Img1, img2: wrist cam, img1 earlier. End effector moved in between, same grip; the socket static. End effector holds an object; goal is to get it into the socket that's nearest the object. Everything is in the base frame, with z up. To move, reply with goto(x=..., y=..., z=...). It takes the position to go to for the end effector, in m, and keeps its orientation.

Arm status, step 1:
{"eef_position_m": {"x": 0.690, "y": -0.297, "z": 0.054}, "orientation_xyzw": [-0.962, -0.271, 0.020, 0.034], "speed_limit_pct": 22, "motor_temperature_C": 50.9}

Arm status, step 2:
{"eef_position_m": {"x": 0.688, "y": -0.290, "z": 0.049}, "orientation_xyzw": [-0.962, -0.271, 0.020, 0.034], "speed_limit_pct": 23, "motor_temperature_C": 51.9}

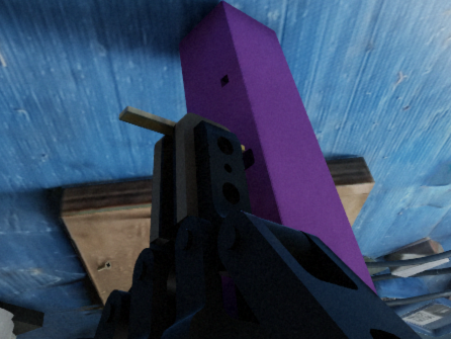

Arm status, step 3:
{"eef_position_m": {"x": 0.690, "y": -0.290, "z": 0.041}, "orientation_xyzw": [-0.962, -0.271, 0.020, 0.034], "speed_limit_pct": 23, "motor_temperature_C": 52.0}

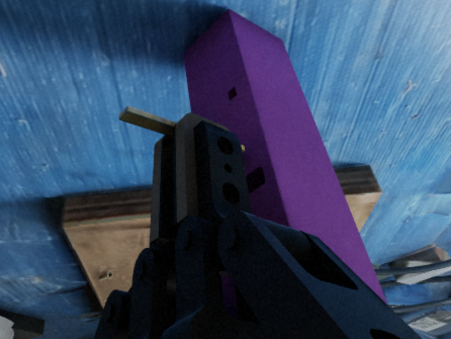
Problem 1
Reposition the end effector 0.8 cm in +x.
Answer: goto(x=0.698, y=-0.290, z=0.041)
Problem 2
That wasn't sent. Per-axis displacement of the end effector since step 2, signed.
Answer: {"x": 0.002, "y": 0.000, "z": -0.008}
